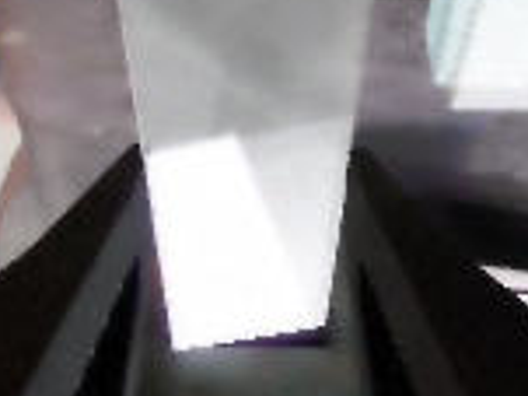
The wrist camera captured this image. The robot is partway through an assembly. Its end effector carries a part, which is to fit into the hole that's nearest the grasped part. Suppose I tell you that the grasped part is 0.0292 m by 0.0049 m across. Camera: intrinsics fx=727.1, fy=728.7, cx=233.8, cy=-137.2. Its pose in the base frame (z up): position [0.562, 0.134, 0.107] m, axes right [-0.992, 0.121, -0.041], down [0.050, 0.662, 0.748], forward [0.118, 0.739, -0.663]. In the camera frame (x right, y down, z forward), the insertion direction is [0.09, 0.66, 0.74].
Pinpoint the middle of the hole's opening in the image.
x=248, y=326
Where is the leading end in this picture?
x=248, y=324
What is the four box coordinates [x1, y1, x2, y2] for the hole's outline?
[171, 307, 327, 346]
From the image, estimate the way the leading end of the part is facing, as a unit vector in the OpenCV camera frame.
[0.01, 0.80, 0.60]
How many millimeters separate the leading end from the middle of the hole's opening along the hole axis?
Can't tell exactly when looking along the axis: roughly 0 to 11 mm. A side view would help.
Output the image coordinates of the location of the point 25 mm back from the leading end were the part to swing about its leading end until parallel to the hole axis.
x=236, y=295
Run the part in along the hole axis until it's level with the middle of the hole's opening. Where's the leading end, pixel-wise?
x=249, y=327
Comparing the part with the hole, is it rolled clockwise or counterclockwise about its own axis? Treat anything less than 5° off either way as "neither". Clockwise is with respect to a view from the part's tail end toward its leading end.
Counterclockwise
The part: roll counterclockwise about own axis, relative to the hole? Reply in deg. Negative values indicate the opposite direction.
10
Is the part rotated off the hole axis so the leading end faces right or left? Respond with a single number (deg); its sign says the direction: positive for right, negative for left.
-5
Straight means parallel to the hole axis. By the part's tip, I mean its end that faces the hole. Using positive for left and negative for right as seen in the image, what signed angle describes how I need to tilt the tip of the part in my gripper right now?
-5°
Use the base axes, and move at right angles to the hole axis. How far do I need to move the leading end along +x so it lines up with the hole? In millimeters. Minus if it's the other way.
0
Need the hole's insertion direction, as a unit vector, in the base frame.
[0.03, 1.00, 0.00]
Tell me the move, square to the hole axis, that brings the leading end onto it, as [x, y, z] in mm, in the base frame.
[0.2, 0.0, -0.3]
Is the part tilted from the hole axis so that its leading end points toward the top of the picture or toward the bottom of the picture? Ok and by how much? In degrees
11° down
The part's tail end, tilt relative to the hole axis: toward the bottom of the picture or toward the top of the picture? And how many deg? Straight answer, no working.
11° up
